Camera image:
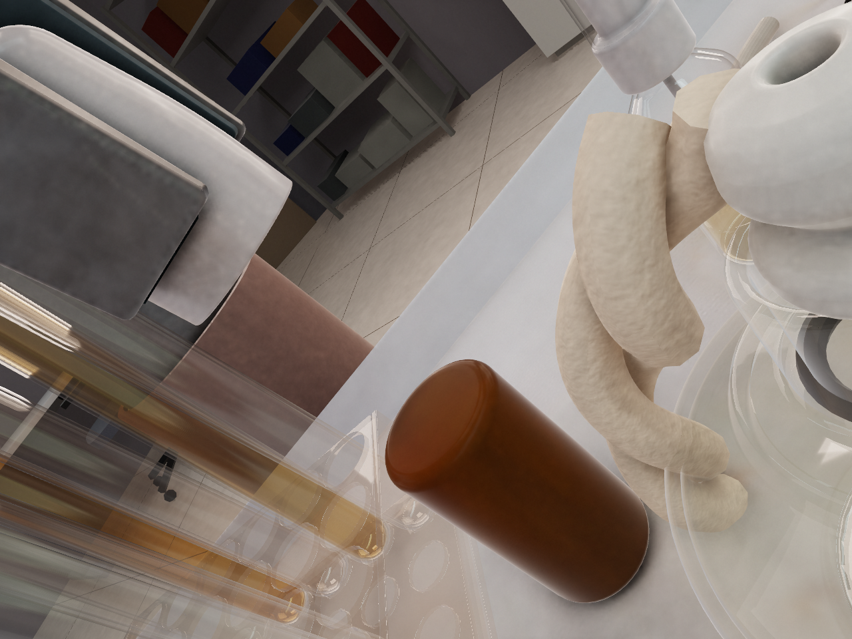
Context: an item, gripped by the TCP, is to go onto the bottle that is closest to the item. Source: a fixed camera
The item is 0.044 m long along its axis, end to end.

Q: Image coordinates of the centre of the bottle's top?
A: (431, 416)
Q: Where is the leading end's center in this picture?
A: (244, 253)
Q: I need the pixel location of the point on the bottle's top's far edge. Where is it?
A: (404, 395)
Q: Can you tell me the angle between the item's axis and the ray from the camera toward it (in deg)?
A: 85.2°
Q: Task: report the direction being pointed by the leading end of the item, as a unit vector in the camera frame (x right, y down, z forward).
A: [0.77, 0.51, 0.38]
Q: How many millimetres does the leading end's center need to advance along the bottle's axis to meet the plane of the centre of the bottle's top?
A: 50.2 mm
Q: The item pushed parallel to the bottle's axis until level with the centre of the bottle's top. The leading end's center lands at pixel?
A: (443, 405)
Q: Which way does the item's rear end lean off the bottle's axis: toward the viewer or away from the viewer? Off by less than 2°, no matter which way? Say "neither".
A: away
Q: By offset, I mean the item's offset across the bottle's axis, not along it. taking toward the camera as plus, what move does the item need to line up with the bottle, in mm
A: -1.4 mm
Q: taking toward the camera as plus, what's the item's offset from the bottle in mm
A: +1.4 mm
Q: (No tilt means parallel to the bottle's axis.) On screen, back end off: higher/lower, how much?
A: Lower, 5.6°
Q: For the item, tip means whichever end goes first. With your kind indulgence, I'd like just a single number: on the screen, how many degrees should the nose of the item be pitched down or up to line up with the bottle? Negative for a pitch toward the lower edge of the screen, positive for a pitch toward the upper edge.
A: -5.6°
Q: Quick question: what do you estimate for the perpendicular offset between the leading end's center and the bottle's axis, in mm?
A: 3.6 mm
